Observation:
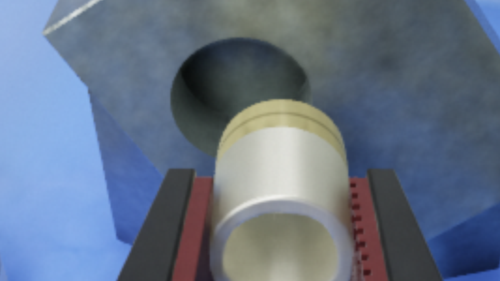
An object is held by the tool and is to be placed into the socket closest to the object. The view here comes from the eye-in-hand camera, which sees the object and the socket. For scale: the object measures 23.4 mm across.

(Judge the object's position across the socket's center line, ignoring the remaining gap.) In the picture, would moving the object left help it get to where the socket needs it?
Yes
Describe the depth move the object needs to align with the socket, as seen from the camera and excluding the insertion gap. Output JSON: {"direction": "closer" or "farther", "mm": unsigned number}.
{"direction": "closer", "mm": 1.8}
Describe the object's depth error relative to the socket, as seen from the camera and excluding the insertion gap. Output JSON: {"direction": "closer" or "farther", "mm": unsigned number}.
{"direction": "farther", "mm": 1.8}
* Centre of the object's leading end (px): [281, 154]
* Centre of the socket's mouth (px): [241, 101]
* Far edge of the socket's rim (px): [239, 162]
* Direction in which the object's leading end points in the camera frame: [0.01, -0.41, 0.91]
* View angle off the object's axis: 33°
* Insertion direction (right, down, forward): [0.00, -0.41, 0.91]
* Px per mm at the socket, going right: 5.1
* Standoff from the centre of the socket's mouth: 15.9 mm
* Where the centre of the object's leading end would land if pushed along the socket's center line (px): [281, 110]
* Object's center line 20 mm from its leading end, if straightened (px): [281, 219]
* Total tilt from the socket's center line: 1°
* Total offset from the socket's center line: 8.2 mm
